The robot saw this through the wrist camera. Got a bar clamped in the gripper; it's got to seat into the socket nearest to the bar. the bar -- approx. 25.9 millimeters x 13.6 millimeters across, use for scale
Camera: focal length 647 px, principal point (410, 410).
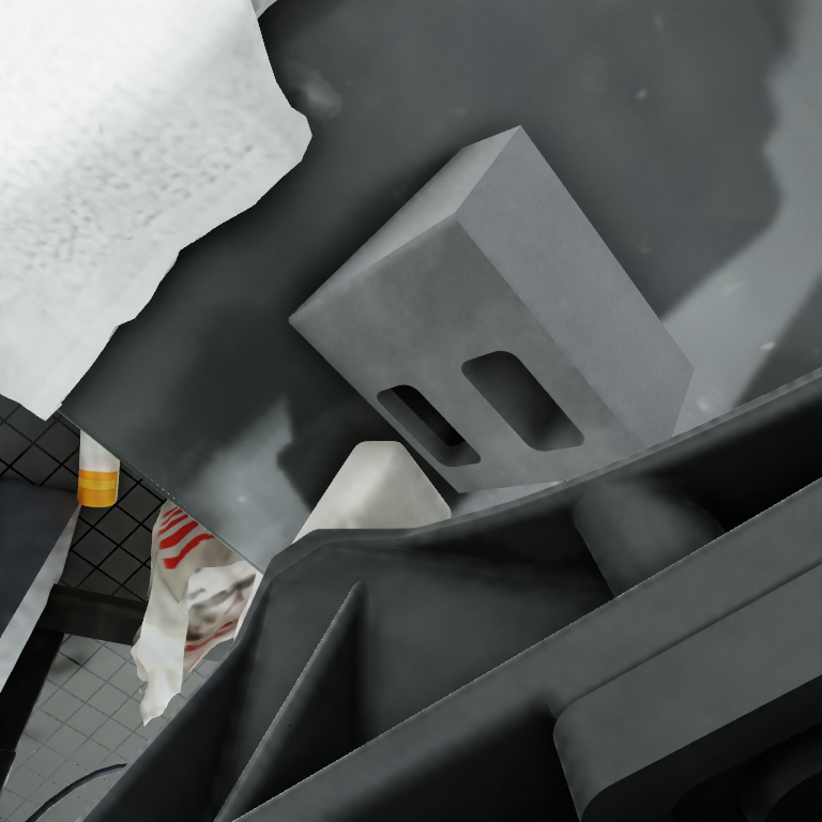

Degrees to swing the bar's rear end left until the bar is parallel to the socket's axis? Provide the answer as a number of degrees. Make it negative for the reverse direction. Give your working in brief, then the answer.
Leading end at (409, 473)
10 mm back along its center line: (388, 509)
If it were straight, that would be at (388, 509)
The difference has a component of 0.0 px right
At about 4.68 px/mm, that's 0.0 / 4.68 = 0.0 mm
Its rear end leans asin(0.0 / 10) = 0° that way
Answer: 0
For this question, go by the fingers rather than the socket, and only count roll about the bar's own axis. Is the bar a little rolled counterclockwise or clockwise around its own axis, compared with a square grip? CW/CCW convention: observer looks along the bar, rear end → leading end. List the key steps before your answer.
Across its leading end, its midline runs from (380, 436) to (436, 507)
Square in the fingers, that would run from (375, 437) to (442, 508)
So it's rolled about 9° clockwise
Answer: Clockwise
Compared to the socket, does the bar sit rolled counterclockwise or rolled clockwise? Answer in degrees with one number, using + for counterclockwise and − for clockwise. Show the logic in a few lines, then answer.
Across its leading end, its midline runs from (380, 436) to (436, 507)
Matched to the socket, that would run from (372, 437) to (444, 507)
So it's rolled about 13° clockwise
Answer: -13
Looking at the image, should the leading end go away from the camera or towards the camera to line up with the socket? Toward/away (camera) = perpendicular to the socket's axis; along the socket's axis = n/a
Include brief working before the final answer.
Leading end at (409, 473), socket at (428, 428)
Gap along the axis ≈ 11.5 mm
Pushed straight in, it lands at (432, 435)
Its miss has a component of 4.2 px away from the camera
Scale that way ≈ 2.23 px/mm
Offset = 4.2 / 2.23 = 1.9 mm
Answer: Towards
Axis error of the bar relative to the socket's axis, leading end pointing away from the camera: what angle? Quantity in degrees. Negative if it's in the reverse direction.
0
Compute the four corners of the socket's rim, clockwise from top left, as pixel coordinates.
(371, 394), (409, 381), (485, 461), (445, 468)
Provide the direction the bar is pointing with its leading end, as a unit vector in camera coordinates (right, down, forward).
[0.46, -0.72, 0.52]
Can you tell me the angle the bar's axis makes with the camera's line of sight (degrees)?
63
